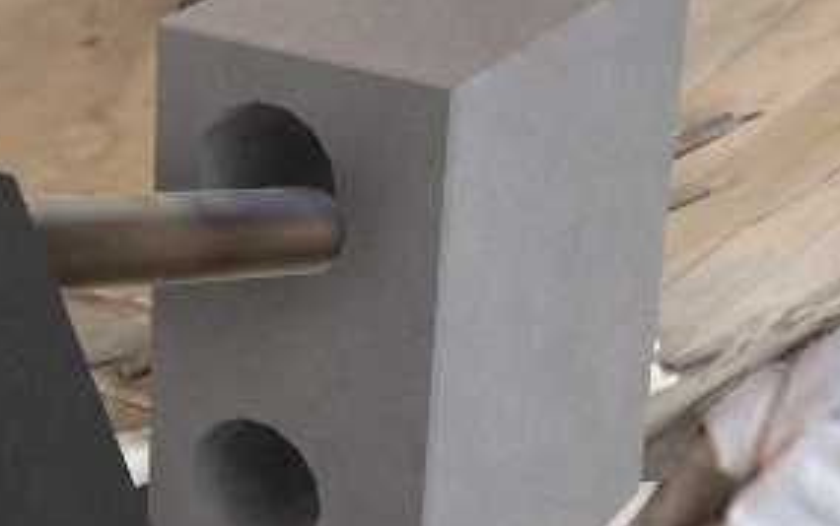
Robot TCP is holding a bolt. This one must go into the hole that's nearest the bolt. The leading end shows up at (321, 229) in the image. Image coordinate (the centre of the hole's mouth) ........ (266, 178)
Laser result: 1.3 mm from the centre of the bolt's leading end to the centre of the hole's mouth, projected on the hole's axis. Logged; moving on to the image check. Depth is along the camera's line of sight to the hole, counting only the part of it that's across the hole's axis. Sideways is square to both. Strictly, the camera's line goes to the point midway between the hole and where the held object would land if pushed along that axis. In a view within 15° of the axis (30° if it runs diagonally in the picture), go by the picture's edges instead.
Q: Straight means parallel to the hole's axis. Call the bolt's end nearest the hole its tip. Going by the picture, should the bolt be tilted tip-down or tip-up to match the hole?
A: tip-up
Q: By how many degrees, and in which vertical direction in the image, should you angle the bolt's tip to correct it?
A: 18° up
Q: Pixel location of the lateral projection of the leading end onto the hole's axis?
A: (255, 184)
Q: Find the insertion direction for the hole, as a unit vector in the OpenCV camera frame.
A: [0.58, -0.26, 0.77]
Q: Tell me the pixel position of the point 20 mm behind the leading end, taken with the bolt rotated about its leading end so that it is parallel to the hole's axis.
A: (152, 338)
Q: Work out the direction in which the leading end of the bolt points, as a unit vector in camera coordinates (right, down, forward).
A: [0.70, 0.02, 0.72]
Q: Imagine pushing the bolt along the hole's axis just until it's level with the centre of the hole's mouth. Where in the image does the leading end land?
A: (331, 223)
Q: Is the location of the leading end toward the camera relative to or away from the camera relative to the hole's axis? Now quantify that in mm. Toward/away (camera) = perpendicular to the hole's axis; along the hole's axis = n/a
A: toward, 2.6 mm
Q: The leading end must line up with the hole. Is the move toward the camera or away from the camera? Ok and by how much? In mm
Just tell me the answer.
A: away, 2.6 mm
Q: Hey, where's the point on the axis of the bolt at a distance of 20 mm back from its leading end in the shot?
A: (111, 241)
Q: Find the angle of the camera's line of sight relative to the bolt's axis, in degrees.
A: 38°
